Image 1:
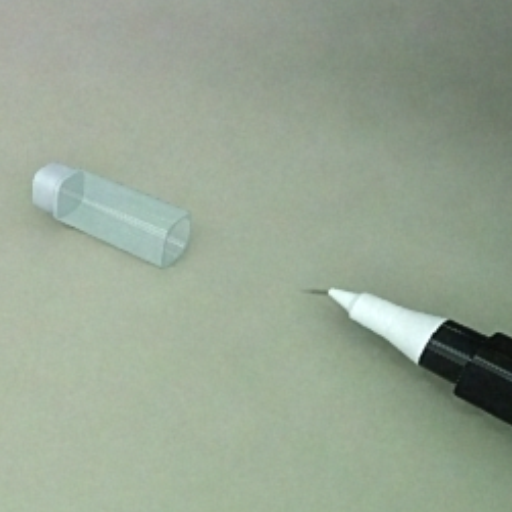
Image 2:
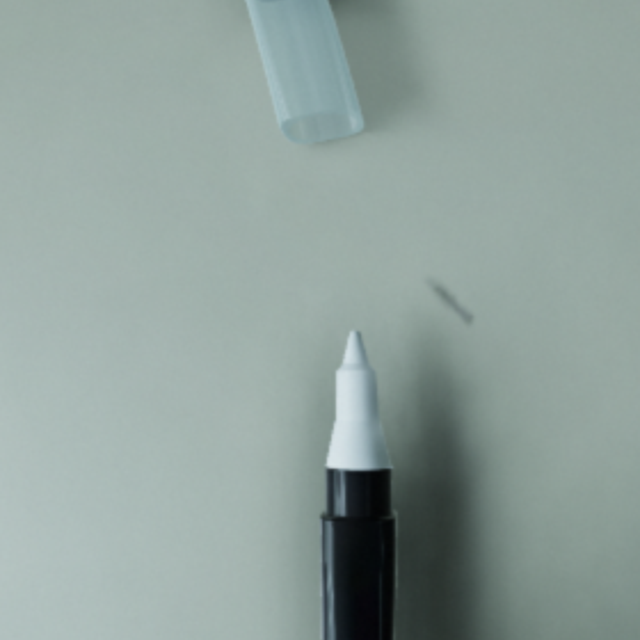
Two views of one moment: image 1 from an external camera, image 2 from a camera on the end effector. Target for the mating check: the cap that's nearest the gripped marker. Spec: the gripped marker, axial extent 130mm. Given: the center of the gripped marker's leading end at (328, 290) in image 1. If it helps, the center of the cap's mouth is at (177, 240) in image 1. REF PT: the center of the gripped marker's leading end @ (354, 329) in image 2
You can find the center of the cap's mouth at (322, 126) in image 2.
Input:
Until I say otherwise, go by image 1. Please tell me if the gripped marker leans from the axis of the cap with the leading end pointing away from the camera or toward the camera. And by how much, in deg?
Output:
Away, 7 degrees
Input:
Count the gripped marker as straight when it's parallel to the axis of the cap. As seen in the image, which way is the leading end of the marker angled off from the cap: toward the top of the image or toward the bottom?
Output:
top
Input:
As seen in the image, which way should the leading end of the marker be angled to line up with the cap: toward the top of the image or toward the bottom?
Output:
bottom
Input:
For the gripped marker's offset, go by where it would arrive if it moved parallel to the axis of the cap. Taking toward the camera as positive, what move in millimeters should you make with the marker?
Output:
-3.2 mm
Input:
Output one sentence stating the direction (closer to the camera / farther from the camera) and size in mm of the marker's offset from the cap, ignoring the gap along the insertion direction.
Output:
The marker is 3.2 mm closer to the camera.
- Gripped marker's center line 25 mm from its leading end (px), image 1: (486, 368)
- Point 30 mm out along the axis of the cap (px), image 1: (330, 305)
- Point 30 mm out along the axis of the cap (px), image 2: (368, 336)
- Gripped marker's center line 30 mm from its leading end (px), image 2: (359, 563)
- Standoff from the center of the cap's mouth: 29.2 mm
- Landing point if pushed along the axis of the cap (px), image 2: (308, 119)
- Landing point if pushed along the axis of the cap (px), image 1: (176, 226)
